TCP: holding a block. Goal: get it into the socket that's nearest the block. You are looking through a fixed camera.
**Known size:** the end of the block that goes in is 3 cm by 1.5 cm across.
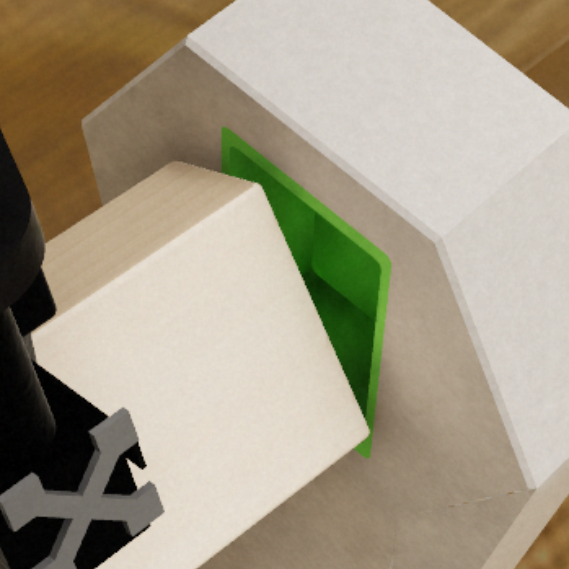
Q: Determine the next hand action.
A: Swing the block's back end 4° down in the image, pivoting on its leading end. Roll it 35° clockwise, as seen from its back end. Move the block 2 mm down in the image and 2 mm away from the camera. Then slide it straight in.
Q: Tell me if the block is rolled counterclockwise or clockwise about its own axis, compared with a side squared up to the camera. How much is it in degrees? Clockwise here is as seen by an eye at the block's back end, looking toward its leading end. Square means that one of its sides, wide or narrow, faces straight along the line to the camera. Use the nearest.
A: Clockwise, 29°
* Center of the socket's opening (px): (300, 303)
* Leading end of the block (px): (276, 298)
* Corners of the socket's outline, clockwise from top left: (230, 142), (381, 264), (362, 446), (230, 337)
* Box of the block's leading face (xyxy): [174, 156, 374, 435]
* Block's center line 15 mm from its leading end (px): (159, 381)
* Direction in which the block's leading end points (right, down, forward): [0.65, -0.58, 0.48]
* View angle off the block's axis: 67°
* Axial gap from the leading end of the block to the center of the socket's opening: 3 mm
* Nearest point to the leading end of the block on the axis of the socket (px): (282, 318)
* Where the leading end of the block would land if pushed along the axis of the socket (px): (295, 283)
